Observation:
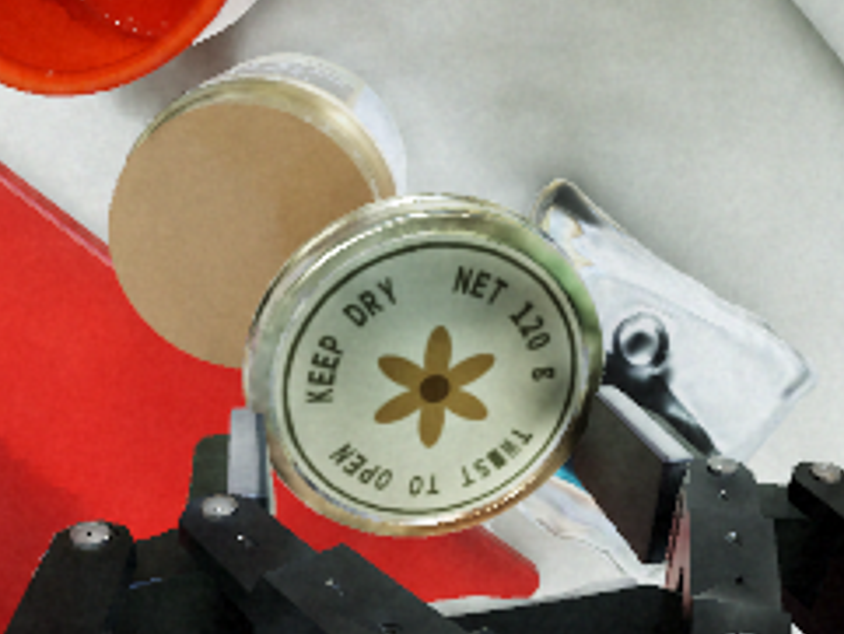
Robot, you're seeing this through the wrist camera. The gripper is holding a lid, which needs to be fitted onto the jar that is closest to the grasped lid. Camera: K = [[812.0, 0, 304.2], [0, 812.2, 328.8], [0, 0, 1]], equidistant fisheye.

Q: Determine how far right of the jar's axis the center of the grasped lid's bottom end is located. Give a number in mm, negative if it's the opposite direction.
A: 47

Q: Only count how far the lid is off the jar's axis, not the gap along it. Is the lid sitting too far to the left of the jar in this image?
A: No

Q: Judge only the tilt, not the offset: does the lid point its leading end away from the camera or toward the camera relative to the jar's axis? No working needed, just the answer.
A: away

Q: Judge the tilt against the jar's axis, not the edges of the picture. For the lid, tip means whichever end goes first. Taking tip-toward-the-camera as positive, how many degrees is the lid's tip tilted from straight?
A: -5 degrees

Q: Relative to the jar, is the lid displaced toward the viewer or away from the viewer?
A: Away from the viewer

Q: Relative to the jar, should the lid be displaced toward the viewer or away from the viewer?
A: Toward the viewer

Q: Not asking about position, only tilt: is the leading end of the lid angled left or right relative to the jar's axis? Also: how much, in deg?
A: left, 11°
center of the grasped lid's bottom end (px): (425, 370)
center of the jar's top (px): (240, 243)
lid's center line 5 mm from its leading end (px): (431, 381)
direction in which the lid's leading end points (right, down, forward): [-0.07, -0.38, 0.92]
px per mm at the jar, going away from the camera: 3.9
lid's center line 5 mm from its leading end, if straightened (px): (425, 382)
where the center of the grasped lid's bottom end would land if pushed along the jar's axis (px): (426, 309)
